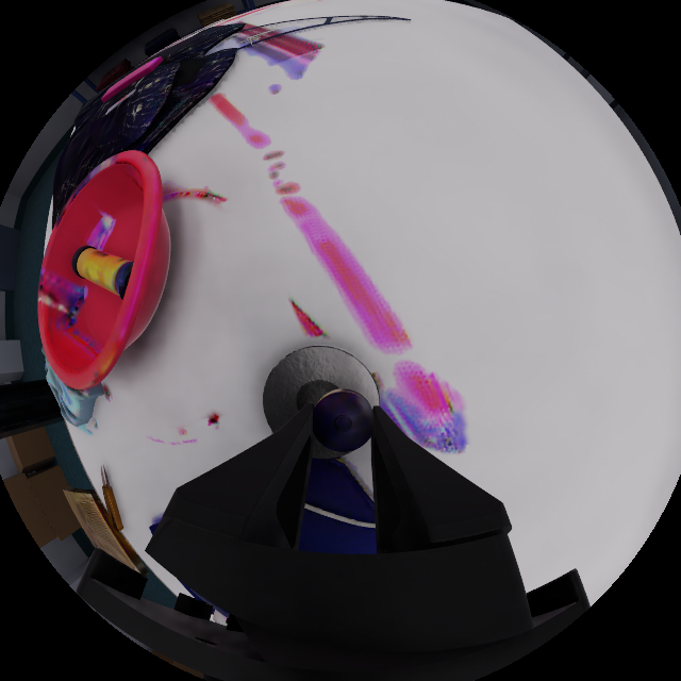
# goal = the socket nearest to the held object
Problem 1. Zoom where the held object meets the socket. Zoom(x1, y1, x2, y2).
zoom(240, 300, 430, 490)
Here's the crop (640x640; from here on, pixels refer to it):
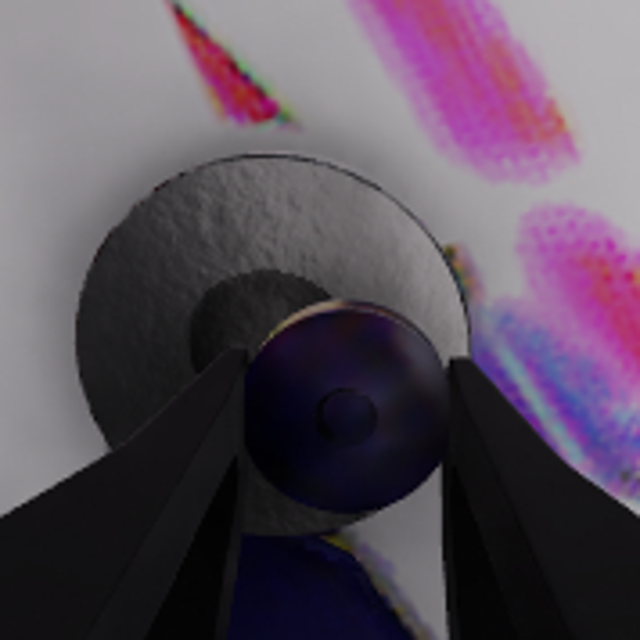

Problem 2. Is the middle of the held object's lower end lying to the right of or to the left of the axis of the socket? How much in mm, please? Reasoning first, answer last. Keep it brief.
Leading end at [348, 394], socket at [268, 358]
Gap along the axis ≈ 14.7 mm
Pushed straight in, it lands at [350, 365]
Its miss has a component of 81.7 px to the right
Scale that way ≈ 6.39 px/mm
Offset = 81.7 / 6.39 = 12.8 mm
=> 12.8 mm right
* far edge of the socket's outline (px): [248, 438]
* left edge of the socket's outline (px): [182, 334]
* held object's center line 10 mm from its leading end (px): [346, 414]
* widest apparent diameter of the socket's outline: 180 px
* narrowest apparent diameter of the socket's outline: 169 px
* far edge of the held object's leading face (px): [323, 482]
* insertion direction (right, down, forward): [0.04, -0.01, 1.00]
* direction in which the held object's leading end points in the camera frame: [0.03, 0.04, 1.00]
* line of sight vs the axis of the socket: 17°
